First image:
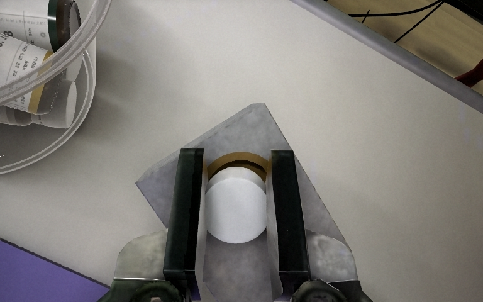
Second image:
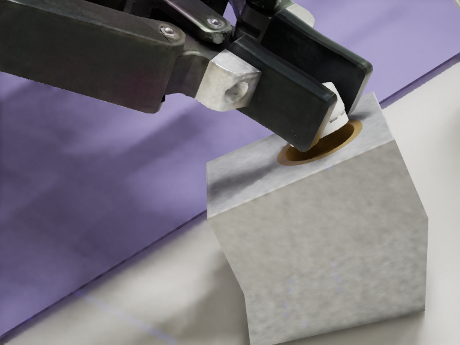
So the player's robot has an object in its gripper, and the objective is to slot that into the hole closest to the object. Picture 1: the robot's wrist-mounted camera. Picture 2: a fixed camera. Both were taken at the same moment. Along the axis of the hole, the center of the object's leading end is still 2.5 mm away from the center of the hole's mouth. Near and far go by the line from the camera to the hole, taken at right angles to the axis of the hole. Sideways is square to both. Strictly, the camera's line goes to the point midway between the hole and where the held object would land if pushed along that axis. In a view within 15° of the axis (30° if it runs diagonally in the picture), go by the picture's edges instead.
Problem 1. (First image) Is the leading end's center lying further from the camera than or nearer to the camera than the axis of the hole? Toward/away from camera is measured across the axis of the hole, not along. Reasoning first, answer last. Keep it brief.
The first image: leading end at [236, 196], hole at [240, 195]
The second image: leading end at [319, 132], hole at [319, 142]
Let g be the gap along the axis, d the offset away from the first image's camera, and s the offset to the right in the first image
s ≈ -1.4 mm
In the first image it looks -0.4 mm out along the axis: 0.27 g + 0.96 d + 0.02 s = -0.4
In the second image it looks 2.7 mm out along the axis: 0.94 g + 0.07 d - 0.32 s = 2.7
Solving: g = 2.5 mm, d = -1.1 mm
Answer: nearer
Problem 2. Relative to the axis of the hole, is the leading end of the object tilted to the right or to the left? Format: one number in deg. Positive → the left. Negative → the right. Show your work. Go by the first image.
Leading end at [236, 196]
10 mm back along its center line: [235, 207]
If it were straight, that would be at [239, 204]
The difference has a component of 5.0 px to the left
At about 3.26 px/mm, that's 5.0 / 3.26 = 1.5 mm
Its tail end leans asin(1.5 / 10) = 9° that way, so its leading end points to the right
Answer: -9
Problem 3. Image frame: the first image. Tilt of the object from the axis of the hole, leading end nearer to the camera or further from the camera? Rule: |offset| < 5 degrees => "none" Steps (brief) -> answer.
Leading end at [236, 196]
10 mm back along its center line: [235, 207]
If it were straight, that would be at [239, 204]
The difference has a component of 1.4 px further from the camera
At about 3.14 px/mm, that's 1.4 / 3.14 = 0.4 mm
Its tail end leans asin(0.4 / 10) = 2° that way, so its leading end points nearer to the camera
Answer: none
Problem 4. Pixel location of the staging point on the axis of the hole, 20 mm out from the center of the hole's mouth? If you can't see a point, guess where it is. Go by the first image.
[248, 212]
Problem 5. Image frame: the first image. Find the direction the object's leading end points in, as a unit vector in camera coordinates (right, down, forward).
[0.01, -0.22, 0.97]
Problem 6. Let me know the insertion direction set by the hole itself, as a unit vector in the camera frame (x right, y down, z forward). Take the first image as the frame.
[-0.12, -0.12, 0.99]
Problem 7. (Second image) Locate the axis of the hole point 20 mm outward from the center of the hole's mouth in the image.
[295, 88]
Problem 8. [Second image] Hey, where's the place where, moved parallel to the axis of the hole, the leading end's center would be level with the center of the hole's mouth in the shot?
[322, 139]
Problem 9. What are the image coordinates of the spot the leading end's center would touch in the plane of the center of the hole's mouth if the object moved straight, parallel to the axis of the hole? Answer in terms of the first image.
[235, 194]
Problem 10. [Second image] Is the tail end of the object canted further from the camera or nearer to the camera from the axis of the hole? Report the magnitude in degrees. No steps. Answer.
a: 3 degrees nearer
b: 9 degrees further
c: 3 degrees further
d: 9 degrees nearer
b
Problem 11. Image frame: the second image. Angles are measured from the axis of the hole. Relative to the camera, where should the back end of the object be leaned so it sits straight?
Toward the camera
